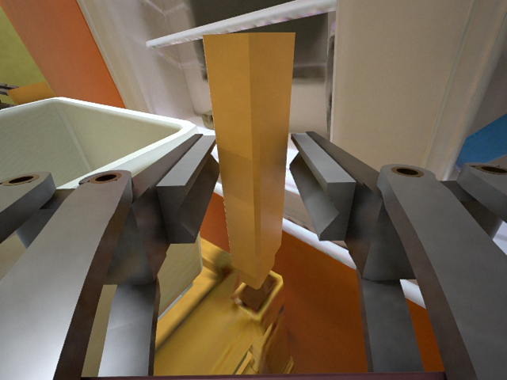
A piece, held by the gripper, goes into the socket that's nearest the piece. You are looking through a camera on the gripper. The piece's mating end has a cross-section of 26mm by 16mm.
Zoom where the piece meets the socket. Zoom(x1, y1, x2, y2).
zoom(140, 180, 330, 370)
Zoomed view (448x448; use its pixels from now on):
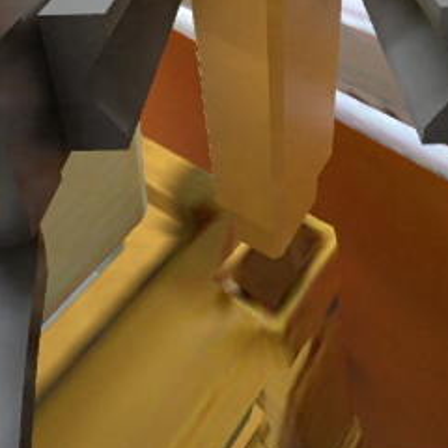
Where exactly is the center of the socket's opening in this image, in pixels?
(274, 255)
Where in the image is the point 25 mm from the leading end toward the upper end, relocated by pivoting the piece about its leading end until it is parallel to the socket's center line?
(264, 160)
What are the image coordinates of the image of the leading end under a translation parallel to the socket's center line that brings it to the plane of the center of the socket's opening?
(282, 238)
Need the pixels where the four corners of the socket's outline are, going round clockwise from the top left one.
(278, 211), (321, 235), (270, 307), (225, 276)
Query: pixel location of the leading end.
(276, 214)
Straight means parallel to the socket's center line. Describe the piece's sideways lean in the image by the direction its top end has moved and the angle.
Right, 7°
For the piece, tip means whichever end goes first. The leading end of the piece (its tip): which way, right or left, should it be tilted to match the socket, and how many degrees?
Right, 7°
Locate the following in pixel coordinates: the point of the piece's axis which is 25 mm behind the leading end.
(275, 160)
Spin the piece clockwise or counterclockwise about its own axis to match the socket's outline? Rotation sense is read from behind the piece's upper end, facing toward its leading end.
clockwise
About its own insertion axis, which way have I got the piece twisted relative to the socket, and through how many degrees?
Counterclockwise, through 7 degrees.
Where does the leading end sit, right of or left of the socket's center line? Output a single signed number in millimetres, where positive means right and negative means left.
3.6
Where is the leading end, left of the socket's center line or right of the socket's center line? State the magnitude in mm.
right, 3.6 mm
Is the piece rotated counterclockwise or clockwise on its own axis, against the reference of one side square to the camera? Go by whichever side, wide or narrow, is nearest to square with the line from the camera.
clockwise
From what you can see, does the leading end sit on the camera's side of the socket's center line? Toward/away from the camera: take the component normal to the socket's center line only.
no
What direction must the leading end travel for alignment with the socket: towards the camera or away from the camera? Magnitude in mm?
towards, 5.2 mm
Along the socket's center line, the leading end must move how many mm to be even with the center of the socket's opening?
12.2 mm
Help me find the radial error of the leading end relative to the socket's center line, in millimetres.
6.3 mm
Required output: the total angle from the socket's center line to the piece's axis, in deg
7°
